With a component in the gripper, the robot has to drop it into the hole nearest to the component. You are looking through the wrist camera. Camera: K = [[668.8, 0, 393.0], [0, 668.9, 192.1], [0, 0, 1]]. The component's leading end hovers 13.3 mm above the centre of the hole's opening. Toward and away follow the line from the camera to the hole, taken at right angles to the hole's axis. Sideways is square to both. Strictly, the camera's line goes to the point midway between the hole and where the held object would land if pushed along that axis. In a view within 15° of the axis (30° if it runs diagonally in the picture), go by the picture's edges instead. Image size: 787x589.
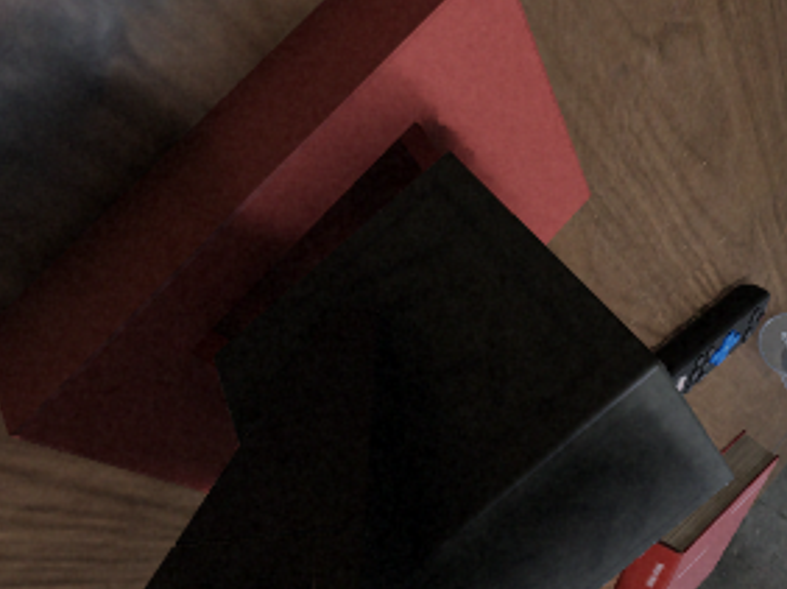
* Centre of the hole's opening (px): [371, 293]
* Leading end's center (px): [402, 315]
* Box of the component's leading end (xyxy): [210, 147, 553, 441]
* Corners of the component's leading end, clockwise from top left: [210, 355], [448, 147], [553, 283], [367, 441]
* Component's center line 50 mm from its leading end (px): [548, 541]
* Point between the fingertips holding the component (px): [429, 376]
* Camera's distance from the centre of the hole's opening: 14.9 cm
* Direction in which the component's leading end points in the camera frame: [-0.42, -0.52, 0.74]
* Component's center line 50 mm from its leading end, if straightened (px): [600, 508]
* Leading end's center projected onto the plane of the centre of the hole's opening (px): [364, 278]
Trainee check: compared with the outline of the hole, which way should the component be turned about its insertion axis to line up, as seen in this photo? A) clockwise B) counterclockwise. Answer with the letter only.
A
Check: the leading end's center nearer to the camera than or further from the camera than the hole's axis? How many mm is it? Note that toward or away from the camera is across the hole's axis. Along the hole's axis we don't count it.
Nearer, 6 mm
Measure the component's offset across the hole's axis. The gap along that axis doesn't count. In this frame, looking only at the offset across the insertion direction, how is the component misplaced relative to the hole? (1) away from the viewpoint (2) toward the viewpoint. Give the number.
2
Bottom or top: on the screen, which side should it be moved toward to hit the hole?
bottom
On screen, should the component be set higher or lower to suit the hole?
lower
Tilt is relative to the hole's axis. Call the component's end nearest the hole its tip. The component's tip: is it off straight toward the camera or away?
Away, by 6.7°.
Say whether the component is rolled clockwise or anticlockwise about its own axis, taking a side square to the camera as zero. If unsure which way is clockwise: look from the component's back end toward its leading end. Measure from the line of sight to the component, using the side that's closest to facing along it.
Anticlockwise
